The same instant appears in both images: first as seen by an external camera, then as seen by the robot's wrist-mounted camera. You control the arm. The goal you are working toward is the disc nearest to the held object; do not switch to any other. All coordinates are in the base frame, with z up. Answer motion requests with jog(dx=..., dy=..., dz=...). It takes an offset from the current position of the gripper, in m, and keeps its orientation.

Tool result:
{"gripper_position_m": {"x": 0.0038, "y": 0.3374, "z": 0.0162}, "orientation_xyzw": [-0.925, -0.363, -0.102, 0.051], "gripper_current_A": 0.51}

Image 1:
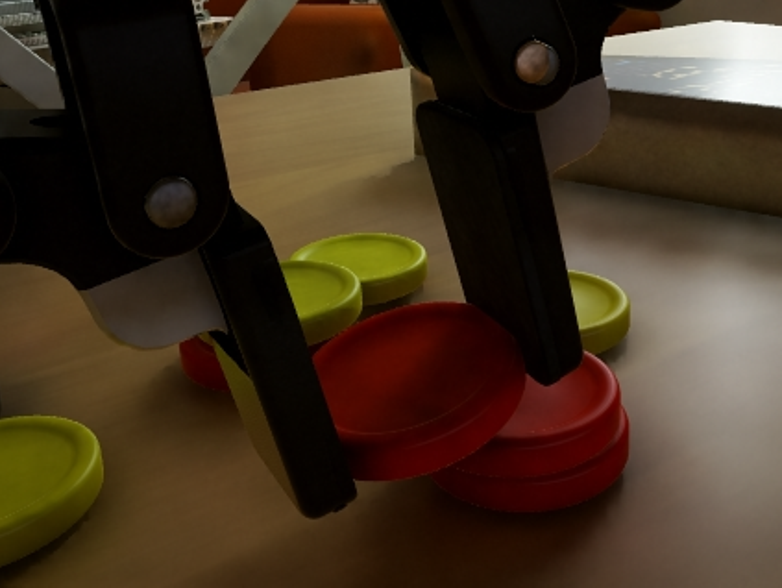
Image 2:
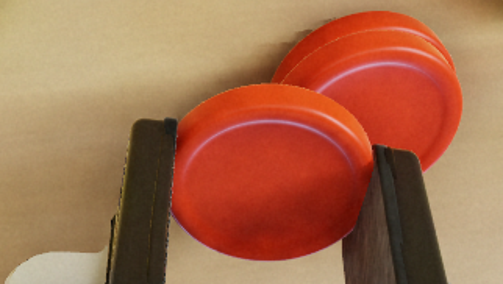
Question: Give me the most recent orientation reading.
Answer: [-0.925, -0.363, -0.102, 0.051]
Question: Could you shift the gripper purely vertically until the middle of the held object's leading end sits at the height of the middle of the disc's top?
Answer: jog(dx=0.0000, dy=0.0000, dz=-0.0042)
